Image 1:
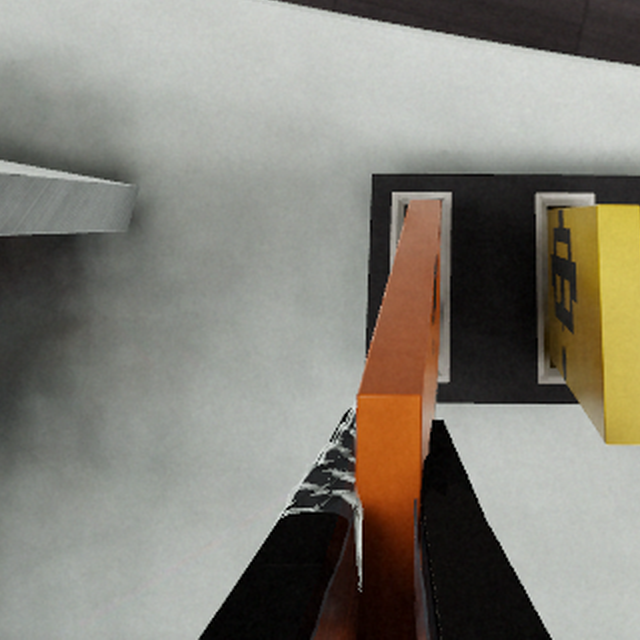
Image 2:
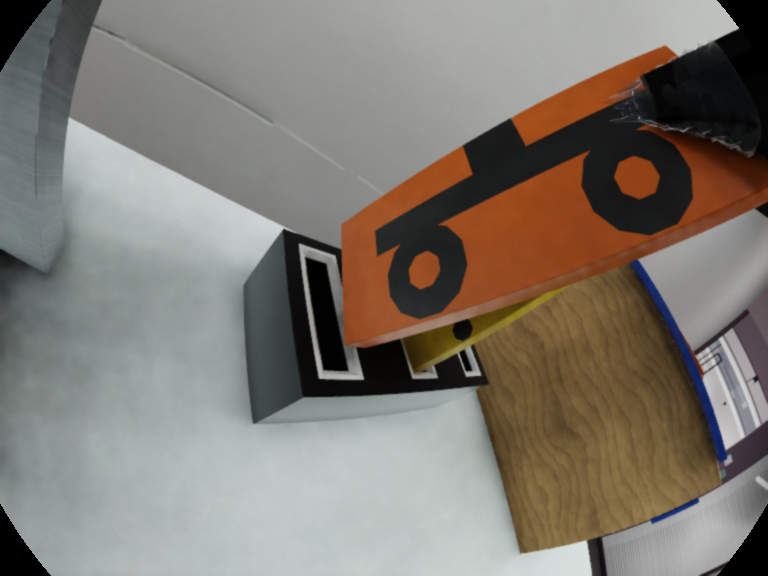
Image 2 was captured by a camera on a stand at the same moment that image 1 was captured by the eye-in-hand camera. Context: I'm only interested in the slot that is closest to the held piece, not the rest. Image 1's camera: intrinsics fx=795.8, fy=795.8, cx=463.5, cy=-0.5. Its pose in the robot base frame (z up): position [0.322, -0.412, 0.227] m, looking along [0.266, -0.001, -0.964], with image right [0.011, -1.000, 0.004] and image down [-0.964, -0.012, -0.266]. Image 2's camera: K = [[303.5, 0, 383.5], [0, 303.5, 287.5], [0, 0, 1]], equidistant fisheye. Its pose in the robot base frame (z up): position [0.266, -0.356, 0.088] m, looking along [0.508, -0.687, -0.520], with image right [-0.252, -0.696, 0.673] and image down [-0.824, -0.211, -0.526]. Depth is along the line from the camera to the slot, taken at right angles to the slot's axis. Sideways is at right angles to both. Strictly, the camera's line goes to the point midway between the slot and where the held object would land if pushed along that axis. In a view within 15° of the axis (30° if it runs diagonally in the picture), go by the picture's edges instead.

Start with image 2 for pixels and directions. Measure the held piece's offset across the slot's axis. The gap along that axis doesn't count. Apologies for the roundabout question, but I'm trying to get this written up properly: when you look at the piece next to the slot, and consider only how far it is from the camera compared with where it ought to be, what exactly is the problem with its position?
It's too far from the camera
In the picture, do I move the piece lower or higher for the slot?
Move it lower in the picture.
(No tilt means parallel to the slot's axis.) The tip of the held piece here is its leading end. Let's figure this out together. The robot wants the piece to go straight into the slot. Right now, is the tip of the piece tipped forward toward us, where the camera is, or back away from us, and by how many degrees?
Back away from us, 9 degrees.
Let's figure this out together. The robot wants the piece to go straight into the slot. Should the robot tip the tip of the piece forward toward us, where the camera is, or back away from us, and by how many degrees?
Forward toward us, 9 degrees.
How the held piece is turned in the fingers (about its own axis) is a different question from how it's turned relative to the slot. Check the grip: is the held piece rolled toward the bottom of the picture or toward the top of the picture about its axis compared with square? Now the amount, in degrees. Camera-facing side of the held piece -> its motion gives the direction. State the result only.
up, 1°
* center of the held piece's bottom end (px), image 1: x=424, y=277
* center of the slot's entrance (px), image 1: x=419, y=284
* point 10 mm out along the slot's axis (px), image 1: x=417, y=287
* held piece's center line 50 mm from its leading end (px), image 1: x=410, y=379
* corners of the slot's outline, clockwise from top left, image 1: x=399, y=199, x=444, y=200, x=441, y=373, x=394, y=373
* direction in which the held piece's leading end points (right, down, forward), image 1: [-0.01, 0.03, 1.00]
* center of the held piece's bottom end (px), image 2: x=351, y=282
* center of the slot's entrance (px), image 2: x=327, y=307
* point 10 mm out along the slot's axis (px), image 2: x=350, y=287
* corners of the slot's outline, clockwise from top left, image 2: x=304, y=249, x=332, y=258, x=357, y=373, x=323, y=371
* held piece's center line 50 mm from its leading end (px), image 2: x=537, y=192
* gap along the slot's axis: 10 mm
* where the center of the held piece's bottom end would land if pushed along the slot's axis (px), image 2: x=330, y=301
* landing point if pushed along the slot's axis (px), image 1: x=426, y=274
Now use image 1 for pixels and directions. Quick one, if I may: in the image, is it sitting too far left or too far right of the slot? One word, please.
right
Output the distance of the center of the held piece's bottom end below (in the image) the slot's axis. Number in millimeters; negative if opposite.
-2
